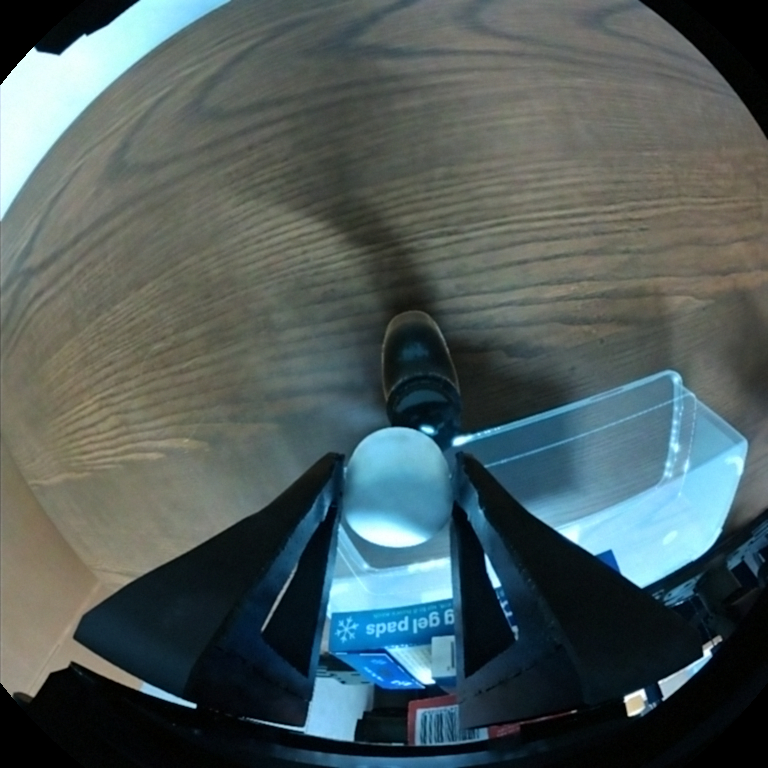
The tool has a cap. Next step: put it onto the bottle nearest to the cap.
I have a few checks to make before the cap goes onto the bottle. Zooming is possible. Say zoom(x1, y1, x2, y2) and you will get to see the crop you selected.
zoom(310, 370, 530, 590)
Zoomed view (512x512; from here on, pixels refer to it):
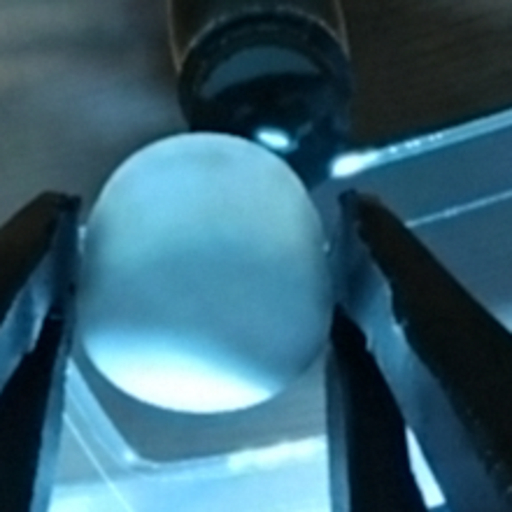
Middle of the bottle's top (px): (270, 134)
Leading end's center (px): (204, 226)
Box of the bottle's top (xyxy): [188, 61, 350, 202]
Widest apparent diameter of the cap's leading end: 214 px
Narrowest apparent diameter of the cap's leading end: 173 px
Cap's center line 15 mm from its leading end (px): (204, 298)
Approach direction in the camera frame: [0.06, -0.36, 0.93]
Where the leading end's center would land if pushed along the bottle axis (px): (206, 166)

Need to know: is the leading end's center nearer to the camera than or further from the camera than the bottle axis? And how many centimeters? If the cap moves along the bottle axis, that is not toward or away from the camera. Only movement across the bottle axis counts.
0.5 cm further
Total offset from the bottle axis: 1.1 cm
